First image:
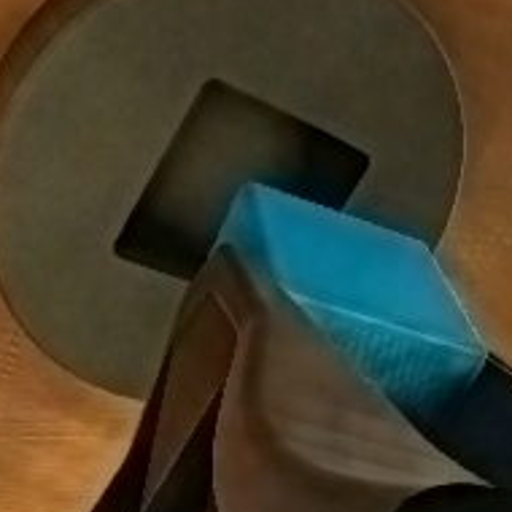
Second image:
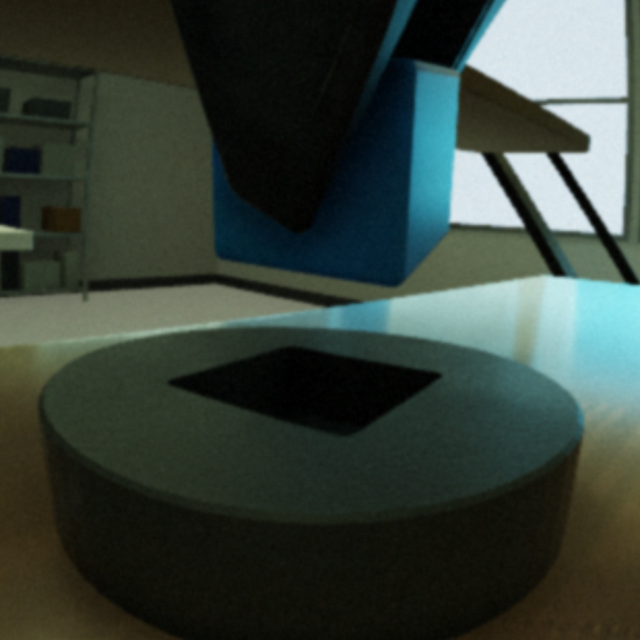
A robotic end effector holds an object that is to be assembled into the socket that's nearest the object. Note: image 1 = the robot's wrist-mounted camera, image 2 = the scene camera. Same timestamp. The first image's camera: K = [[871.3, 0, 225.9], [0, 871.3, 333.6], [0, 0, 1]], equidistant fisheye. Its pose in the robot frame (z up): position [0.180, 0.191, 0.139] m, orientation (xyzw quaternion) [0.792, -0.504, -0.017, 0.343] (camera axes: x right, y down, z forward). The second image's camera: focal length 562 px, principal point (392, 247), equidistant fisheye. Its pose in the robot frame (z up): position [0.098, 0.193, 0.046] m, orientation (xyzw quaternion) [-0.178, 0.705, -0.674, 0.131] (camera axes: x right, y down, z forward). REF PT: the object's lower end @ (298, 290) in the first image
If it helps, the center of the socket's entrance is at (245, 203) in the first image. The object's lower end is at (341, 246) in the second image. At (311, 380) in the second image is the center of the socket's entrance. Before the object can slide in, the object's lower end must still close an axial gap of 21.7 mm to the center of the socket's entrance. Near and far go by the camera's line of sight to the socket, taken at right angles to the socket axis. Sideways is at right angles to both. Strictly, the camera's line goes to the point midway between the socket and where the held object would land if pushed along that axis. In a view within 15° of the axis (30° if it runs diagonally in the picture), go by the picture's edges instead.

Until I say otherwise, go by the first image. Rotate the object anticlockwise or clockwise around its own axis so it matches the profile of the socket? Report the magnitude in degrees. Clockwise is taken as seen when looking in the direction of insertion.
clockwise, 8 deg

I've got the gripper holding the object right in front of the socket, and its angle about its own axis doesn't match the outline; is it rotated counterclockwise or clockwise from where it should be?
It's rotated 8° counterclockwise from where it should be.

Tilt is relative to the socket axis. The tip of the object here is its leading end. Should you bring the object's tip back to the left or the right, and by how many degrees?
The left, 10°

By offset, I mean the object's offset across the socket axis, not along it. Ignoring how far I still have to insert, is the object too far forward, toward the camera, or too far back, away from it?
It's too far back.

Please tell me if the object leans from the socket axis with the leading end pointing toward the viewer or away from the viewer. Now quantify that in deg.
away, 9 deg

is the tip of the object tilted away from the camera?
yes
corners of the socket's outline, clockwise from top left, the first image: (208, 74), (374, 157), (276, 312), (108, 254)
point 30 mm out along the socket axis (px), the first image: (319, 300)
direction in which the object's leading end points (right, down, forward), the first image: [-0.10, -0.57, 0.82]
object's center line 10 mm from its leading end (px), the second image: (342, 183)
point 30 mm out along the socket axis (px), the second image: (319, 192)
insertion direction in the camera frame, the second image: [-0.06, 1.00, 0.06]
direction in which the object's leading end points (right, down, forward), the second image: [-0.05, 0.96, 0.28]
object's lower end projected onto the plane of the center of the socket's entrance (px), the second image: (335, 380)
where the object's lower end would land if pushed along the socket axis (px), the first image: (248, 223)
